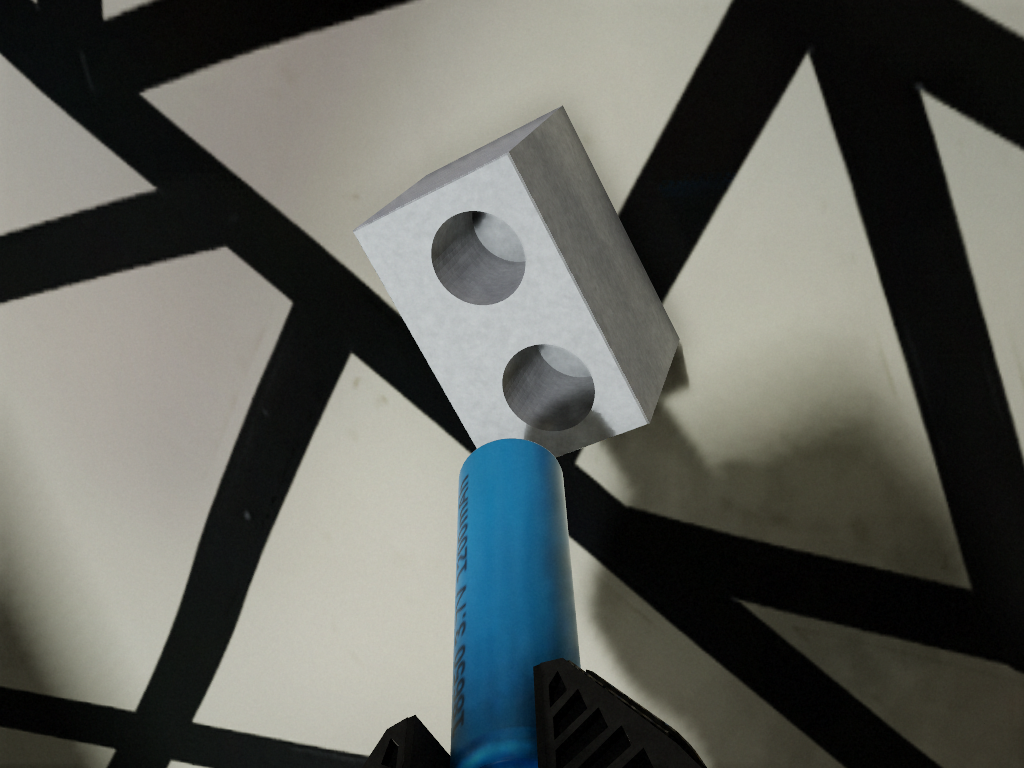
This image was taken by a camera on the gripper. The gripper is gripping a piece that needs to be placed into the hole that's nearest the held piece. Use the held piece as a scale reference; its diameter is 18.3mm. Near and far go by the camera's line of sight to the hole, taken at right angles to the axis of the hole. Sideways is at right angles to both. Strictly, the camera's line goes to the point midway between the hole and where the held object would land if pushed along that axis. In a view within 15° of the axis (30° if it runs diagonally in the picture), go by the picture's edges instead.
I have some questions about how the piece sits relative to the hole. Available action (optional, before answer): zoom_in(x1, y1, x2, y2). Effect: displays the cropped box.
zoom_in(130, 120, 730, 720)
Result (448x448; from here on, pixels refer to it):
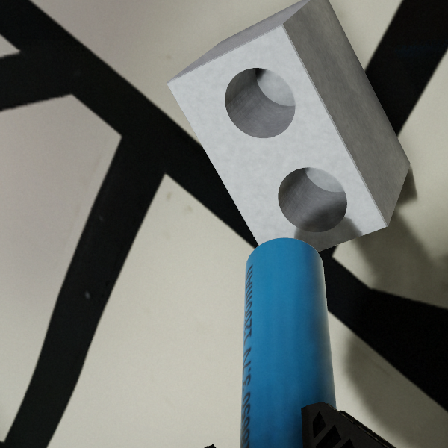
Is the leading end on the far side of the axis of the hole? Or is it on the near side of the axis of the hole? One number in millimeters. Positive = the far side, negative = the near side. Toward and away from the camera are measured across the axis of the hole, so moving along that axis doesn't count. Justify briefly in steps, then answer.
Leading end at (284,267), hole at (312,200)
Gap along the axis ≈ 35.5 mm
Pushed straight in, it lands at (318,205)
Its miss has a component of 0.8 px to the far side
Scale that way ≈ 3.24 px/mm
Offset = 0.8 / 3.24 = 0.2 mm
Answer: 0.2
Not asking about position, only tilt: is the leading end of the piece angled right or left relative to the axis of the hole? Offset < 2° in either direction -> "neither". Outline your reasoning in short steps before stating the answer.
Leading end at (284,267)
50 mm back along its center line: (289,434)
If it were straight, that would be at (213,397)
The difference has a component of 85.6 px right
At about 5.41 px/mm, that's 85.6 / 5.41 = 15.8 mm
Its back end leans asin(15.8 / 50) = 18° that way, so its leading end points left
Answer: left
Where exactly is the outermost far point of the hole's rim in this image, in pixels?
(297,227)
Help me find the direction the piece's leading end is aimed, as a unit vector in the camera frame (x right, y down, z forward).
[-0.02, -0.55, 0.83]
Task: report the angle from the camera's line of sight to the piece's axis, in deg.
38°
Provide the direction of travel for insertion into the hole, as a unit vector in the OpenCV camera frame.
[0.26, -0.41, 0.88]
